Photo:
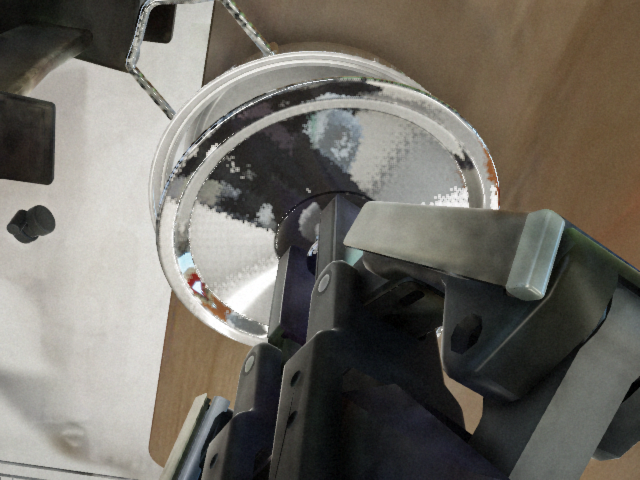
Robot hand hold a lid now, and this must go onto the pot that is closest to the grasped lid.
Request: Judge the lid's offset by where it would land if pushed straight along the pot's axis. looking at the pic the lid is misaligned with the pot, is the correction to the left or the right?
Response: to the left

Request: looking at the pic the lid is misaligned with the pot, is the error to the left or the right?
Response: to the right

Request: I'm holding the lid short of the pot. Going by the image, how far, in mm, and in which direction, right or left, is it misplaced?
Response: 5 mm, right

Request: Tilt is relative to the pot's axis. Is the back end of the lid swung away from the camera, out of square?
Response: Yes

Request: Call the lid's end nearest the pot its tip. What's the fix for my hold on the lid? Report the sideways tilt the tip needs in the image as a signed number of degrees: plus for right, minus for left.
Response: 9°

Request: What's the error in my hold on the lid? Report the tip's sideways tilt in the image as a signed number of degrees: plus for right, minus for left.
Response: -9°
